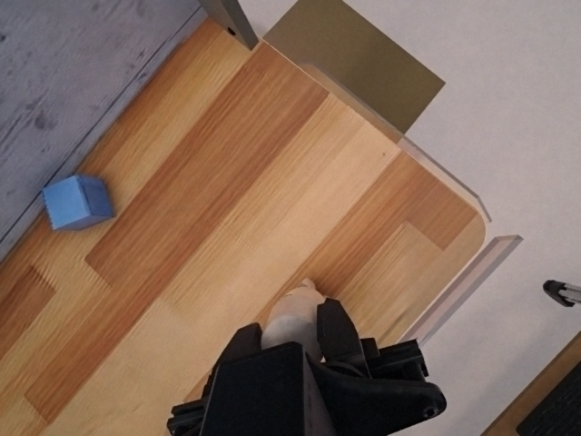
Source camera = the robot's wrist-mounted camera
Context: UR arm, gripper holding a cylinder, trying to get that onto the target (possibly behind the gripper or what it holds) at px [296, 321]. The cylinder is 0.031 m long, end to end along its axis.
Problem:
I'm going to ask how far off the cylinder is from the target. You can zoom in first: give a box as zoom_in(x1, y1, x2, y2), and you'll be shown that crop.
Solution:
zoom_in(240, 270, 360, 390)
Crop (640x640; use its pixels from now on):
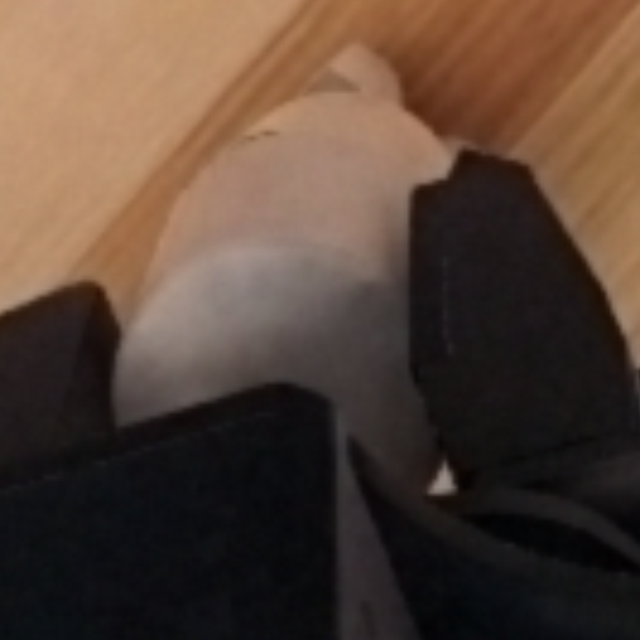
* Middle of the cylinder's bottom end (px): (309, 272)
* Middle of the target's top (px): (301, 273)
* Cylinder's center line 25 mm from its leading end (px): (287, 378)
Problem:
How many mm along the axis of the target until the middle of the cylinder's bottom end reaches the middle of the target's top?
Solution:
Hard to tell when looking along the axis: probably 0 to 17 mm. A look from the side would help.
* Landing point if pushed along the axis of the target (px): (317, 261)
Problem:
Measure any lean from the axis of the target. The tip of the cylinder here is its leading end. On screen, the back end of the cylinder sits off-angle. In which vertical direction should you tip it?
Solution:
Up
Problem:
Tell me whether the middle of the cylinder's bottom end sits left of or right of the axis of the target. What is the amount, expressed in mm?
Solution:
Right, 1.6 mm
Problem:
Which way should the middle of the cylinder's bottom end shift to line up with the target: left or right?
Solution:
Left
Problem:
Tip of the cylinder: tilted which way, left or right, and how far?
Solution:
4° to the left
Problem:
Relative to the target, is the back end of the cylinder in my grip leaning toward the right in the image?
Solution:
Yes
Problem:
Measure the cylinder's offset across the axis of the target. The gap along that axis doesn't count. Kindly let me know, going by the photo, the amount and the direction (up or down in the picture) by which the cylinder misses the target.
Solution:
Up, 1.2 mm
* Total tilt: 10°
